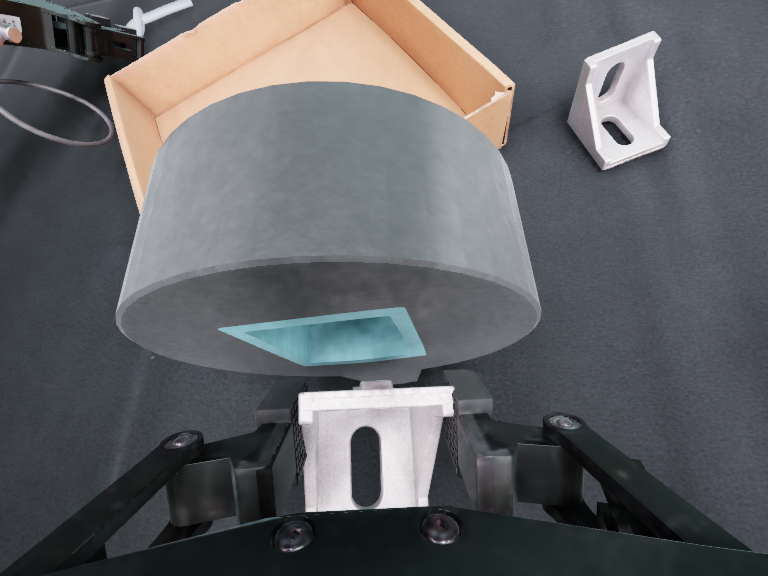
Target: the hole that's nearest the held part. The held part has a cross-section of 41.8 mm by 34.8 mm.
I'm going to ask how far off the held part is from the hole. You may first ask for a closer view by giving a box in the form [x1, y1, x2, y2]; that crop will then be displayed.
[160, 246, 490, 576]
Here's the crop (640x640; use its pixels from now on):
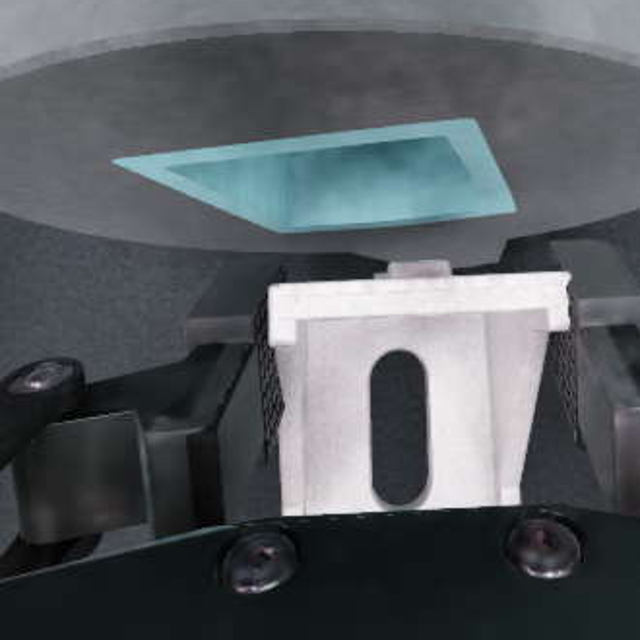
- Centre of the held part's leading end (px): (405, 267)
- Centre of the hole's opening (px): (353, 192)
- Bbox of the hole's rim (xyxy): [160, 134, 494, 229]
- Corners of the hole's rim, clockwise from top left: (160, 166), (445, 134), (494, 210), (294, 229)
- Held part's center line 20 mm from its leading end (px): (410, 421)
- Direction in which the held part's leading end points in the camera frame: [-0.05, -0.96, 0.29]
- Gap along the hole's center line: 10.8 mm
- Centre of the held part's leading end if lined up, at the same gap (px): (353, 268)
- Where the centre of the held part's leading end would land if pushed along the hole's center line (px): (403, 192)
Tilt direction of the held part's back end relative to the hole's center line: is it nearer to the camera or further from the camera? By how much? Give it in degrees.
6° further
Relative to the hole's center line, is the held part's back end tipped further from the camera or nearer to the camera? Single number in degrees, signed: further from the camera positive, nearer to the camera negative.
6
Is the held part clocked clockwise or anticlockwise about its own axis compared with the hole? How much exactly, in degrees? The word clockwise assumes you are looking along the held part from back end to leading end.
20° clockwise
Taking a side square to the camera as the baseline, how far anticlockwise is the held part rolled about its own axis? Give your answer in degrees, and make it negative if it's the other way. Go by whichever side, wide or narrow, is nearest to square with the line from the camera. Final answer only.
-6
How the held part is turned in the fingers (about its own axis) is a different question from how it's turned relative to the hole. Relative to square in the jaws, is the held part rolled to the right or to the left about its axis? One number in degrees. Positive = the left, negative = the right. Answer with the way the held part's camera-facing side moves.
-9
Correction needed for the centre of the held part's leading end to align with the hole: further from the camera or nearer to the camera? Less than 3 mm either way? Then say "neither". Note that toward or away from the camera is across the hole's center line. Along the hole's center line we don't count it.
neither
